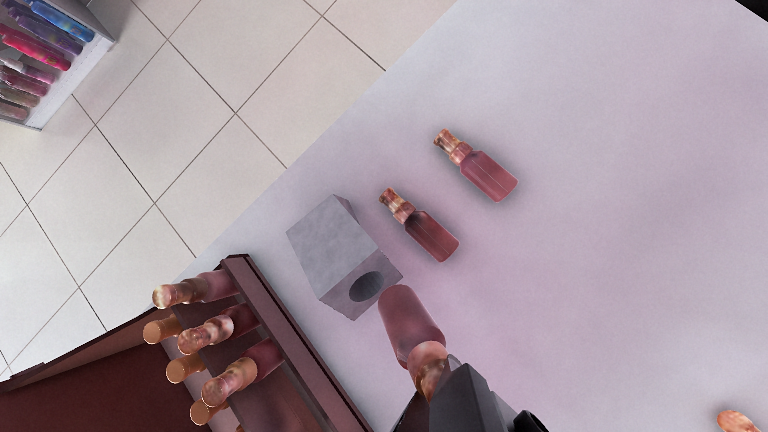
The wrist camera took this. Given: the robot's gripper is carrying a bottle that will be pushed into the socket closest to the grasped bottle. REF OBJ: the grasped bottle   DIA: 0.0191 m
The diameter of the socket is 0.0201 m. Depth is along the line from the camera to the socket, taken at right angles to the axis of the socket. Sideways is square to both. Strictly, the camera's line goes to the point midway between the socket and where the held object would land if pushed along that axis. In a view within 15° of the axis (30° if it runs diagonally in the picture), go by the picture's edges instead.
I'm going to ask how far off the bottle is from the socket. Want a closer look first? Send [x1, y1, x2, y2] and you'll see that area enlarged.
[330, 242, 520, 432]
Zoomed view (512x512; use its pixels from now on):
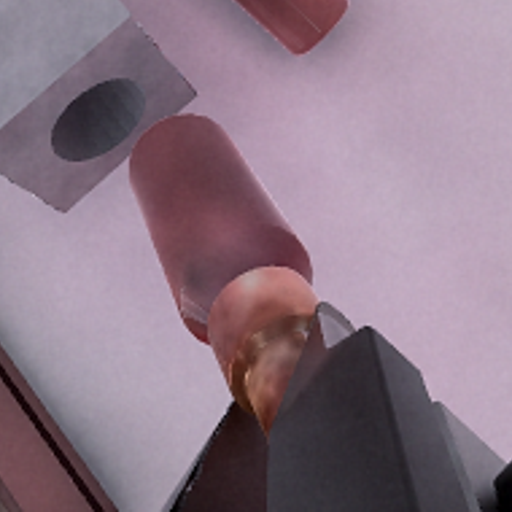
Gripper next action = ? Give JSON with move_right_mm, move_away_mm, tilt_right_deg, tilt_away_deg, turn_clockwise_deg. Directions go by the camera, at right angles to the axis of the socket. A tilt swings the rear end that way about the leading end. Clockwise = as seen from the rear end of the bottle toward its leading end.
{"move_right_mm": -7.4, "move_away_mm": -0.2, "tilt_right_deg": 7, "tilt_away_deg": 25, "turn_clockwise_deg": 0}
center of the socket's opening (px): (100, 120)
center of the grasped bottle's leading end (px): (178, 158)
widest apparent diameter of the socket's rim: 109 px
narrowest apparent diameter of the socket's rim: 63 px
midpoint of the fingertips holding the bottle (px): (295, 361)
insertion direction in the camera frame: [-0.52, -0.50, 0.70]
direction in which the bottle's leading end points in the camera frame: [-0.24, -0.24, 0.94]
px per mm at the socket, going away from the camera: 3.1
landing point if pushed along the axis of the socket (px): (131, 97)
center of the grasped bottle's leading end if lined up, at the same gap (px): (144, 184)
